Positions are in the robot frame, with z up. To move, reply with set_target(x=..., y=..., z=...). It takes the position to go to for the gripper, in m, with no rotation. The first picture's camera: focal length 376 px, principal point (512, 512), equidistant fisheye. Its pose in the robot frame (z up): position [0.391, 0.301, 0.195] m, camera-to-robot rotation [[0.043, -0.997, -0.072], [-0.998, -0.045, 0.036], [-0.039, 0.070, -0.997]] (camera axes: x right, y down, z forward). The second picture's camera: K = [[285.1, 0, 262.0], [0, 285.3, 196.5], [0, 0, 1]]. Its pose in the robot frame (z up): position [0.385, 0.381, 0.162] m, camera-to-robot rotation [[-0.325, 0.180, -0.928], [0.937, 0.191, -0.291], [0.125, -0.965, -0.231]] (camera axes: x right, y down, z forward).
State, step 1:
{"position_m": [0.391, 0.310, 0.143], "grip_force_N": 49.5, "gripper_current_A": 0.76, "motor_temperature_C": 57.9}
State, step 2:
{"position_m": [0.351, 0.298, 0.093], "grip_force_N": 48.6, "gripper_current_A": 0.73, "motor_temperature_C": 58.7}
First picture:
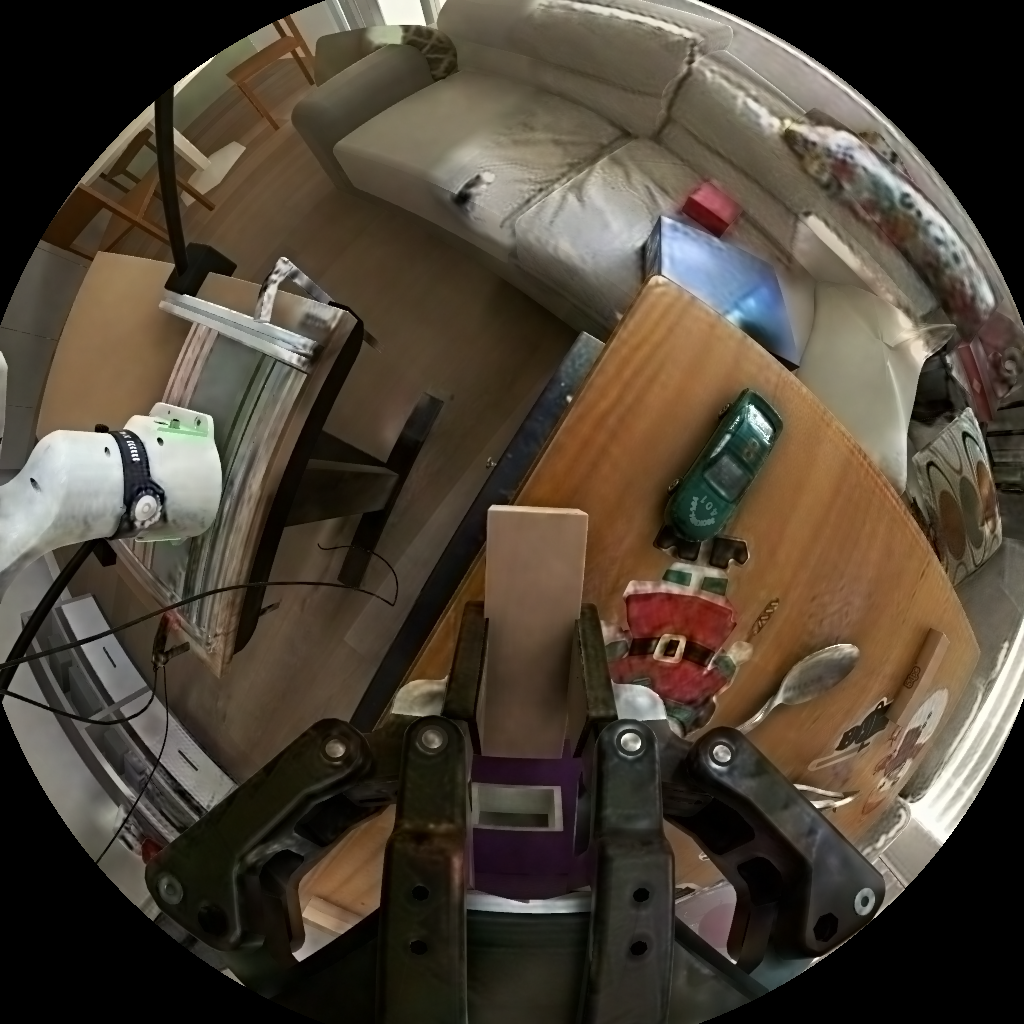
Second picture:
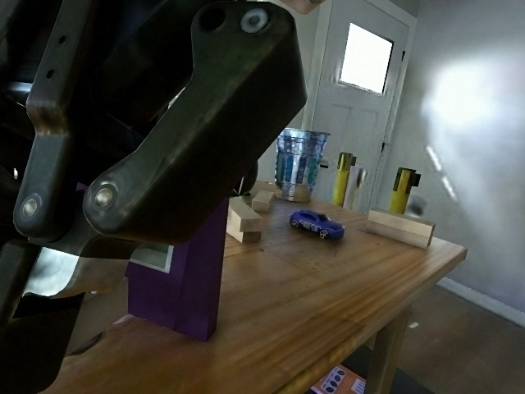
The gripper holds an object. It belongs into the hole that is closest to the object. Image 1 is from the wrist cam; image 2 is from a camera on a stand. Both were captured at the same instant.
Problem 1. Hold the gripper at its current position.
set_target(x=0.351, y=0.298, z=0.093)

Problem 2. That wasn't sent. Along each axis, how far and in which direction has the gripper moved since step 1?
[-0.040, -0.012, -0.050]

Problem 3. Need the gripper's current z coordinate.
0.093

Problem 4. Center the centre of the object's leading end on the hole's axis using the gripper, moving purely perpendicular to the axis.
set_target(x=0.348, y=0.299, z=0.107)
